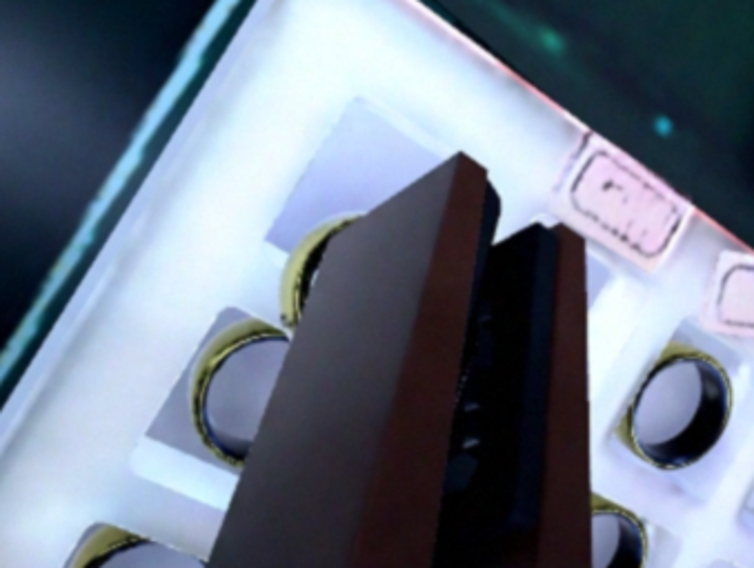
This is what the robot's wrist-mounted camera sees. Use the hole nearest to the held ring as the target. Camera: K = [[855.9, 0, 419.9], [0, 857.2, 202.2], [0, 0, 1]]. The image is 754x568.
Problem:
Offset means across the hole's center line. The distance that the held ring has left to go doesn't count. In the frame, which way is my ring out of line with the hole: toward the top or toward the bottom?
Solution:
bottom

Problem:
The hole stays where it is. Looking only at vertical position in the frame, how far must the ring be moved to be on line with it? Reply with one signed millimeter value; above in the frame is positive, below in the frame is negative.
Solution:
+9.9 mm

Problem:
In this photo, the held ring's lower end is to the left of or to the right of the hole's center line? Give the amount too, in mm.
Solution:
Left, 5.7 mm

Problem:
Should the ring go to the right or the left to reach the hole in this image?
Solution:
The right

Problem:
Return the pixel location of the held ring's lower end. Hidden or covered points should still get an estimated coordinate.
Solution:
(354,291)

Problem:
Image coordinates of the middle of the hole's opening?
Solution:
(383,216)

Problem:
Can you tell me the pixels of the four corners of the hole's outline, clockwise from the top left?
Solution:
(357,88), (499,184), (408,334), (257,251)

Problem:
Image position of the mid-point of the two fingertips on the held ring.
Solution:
(451,245)

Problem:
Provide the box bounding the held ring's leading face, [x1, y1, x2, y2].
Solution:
[277, 210, 426, 371]

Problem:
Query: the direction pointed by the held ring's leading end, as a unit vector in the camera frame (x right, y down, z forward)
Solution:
[-0.46, -0.06, 0.89]

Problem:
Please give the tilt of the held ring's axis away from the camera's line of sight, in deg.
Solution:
25°

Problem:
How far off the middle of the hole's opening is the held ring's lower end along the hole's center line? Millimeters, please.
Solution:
3.9 mm

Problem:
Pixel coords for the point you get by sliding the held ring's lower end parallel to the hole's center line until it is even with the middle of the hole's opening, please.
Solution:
(347,284)

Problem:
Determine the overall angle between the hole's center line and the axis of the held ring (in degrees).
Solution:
10°
